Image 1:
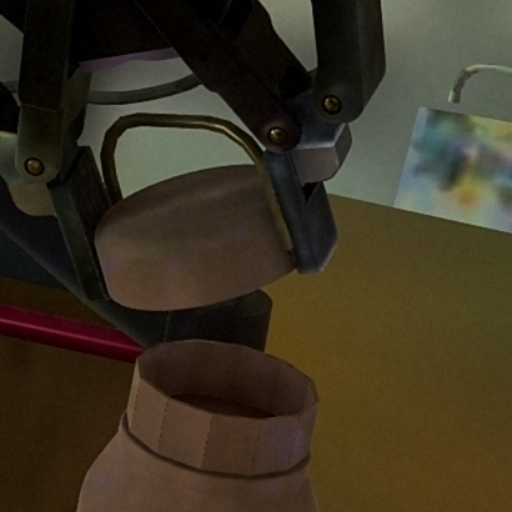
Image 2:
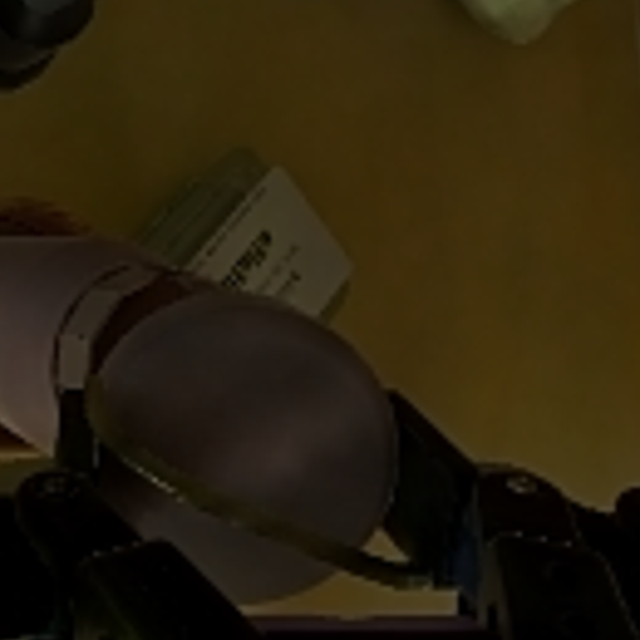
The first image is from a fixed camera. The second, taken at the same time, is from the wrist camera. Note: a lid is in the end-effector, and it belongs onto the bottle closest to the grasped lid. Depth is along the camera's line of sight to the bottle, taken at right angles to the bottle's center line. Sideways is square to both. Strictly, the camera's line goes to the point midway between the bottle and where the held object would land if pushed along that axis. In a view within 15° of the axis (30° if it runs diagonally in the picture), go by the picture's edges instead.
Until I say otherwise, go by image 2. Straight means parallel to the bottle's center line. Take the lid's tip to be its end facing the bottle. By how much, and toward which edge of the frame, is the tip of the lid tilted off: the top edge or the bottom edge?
14° toward the top edge

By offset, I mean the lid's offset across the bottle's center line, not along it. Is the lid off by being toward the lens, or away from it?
Toward the lens, 7.0 mm.

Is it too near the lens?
Yes

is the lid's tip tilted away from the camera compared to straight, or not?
yes
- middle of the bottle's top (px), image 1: (228, 379)
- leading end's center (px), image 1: (212, 266)
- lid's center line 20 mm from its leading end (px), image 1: (194, 200)
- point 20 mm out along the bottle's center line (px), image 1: (241, 315)
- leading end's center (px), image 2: (225, 429)
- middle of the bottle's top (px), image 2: (176, 372)
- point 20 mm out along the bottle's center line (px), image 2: (222, 386)
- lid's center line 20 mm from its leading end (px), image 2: (248, 468)
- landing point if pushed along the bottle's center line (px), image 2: (144, 397)
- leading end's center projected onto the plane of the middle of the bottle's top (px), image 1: (190, 376)

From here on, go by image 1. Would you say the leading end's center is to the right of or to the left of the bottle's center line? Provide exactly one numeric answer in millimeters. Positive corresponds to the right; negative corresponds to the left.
-10.7
